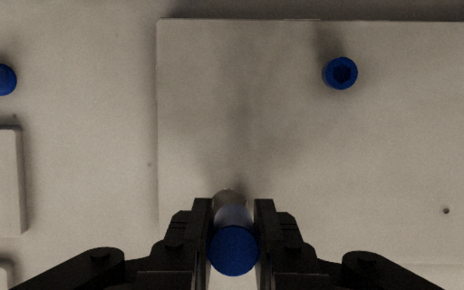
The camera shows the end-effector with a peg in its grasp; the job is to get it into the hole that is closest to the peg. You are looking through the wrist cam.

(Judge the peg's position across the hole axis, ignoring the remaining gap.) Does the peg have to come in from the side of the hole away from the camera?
Yes

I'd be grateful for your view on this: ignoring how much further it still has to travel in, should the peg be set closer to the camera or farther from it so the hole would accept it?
closer

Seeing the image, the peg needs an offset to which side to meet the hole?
The left

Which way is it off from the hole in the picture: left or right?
Right

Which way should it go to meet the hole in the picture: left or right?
Left

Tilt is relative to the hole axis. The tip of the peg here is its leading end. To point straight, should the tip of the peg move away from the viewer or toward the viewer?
toward

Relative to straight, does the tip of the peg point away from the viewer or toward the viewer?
away
